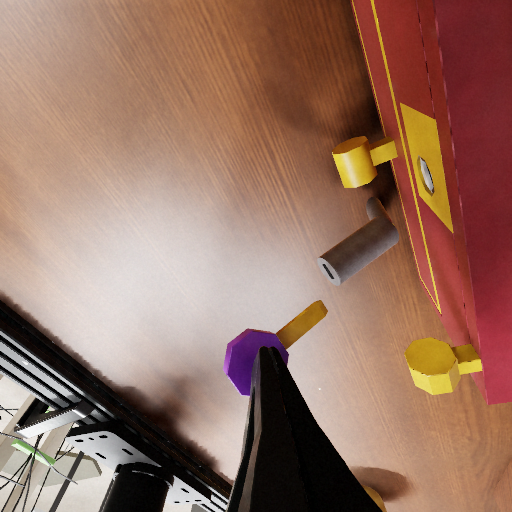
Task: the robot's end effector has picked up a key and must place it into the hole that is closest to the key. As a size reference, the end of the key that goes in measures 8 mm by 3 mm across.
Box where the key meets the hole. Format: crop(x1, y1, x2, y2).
crop(250, 240, 390, 380)
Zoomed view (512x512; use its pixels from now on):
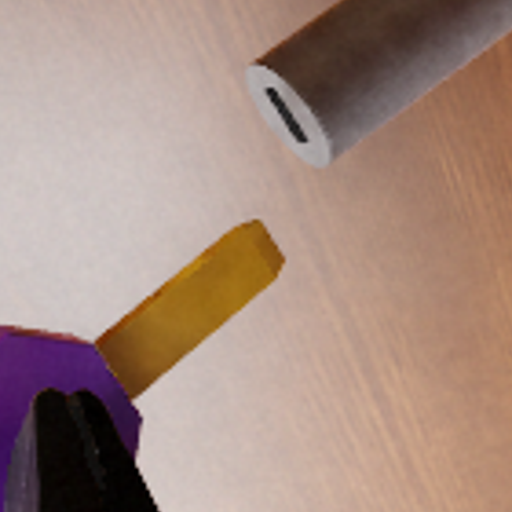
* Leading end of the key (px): [271, 239]
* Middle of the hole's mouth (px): [286, 115]
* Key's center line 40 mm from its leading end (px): [26, 443]
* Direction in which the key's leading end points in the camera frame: [0.78, -0.54, 0.30]
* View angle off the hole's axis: 70.6°
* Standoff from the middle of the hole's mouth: 1.37 cm
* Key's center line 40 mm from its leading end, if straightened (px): [15, 430]
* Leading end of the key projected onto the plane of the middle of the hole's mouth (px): [353, 177]
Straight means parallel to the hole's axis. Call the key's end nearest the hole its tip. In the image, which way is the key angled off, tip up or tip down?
Tip up
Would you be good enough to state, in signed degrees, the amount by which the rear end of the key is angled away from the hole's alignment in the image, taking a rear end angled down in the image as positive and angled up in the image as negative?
+2.5°
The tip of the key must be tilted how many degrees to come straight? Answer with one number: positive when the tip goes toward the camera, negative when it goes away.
+7.3°
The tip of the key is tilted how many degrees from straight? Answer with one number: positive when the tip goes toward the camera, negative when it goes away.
-7.3°
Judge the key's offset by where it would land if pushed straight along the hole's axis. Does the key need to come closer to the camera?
No.
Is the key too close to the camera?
Yes.
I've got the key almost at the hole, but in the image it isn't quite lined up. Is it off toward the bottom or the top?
bottom
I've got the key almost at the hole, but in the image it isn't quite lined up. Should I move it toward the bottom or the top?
top
